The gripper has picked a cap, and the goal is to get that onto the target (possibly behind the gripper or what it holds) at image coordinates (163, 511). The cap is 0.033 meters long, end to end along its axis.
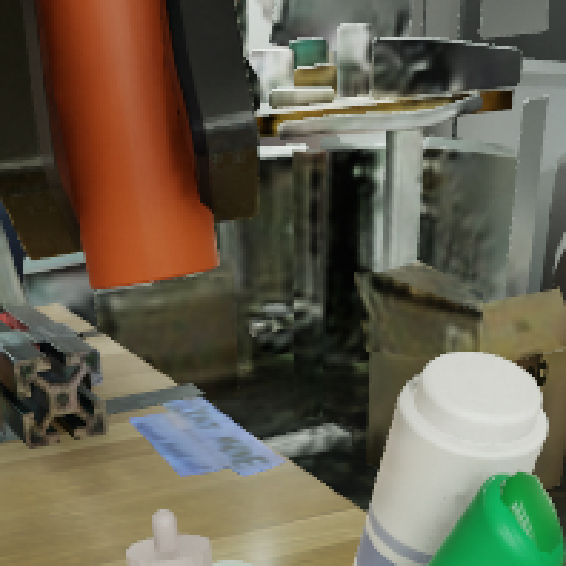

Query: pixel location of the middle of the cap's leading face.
(154, 277)

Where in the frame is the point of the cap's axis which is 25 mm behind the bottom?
(115, 36)

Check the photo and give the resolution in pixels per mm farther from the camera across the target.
2.8

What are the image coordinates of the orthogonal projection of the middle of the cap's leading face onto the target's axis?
(144, 274)

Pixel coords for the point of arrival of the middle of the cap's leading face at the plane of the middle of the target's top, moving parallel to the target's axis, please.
(172, 516)

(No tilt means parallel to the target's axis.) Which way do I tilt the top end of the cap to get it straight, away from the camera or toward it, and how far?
Toward the camera, 7 degrees

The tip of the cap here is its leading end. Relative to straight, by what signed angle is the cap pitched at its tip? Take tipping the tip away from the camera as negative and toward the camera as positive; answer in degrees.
+7°

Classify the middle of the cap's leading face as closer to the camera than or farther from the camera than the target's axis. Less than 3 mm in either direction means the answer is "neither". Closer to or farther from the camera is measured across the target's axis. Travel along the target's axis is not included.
neither

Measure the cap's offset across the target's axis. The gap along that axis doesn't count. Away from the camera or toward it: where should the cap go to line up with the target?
Away from it

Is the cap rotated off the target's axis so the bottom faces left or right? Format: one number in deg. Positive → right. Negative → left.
5

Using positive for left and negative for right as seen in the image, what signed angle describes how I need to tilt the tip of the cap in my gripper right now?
5°
